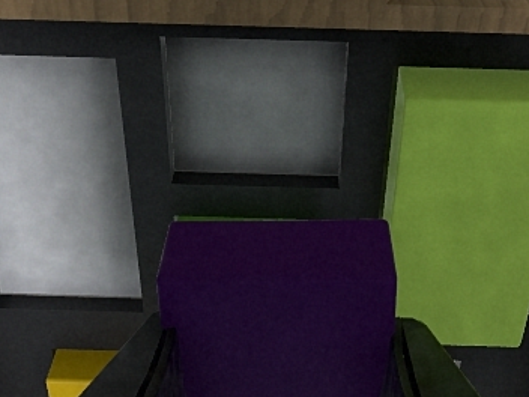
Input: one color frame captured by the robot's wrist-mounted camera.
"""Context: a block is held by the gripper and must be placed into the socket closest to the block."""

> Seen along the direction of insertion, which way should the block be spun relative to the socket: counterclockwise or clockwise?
It should be spun clockwise.

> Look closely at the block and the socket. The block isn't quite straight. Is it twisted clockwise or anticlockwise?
anticlockwise

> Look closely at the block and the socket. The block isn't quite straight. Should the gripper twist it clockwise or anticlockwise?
clockwise

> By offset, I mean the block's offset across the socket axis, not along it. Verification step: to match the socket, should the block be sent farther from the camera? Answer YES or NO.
NO

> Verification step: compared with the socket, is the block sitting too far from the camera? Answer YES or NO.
YES

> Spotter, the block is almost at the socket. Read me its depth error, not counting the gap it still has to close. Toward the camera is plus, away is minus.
-4.5 mm

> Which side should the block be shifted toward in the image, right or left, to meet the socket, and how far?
Left, 6.0 mm

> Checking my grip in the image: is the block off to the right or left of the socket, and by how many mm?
Right, 6.0 mm

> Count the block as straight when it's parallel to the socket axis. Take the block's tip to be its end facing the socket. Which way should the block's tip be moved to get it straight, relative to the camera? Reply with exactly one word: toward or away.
toward

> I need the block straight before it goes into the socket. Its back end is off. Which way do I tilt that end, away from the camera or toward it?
Away from the camera.

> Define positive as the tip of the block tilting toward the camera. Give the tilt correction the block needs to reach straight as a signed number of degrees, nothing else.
5
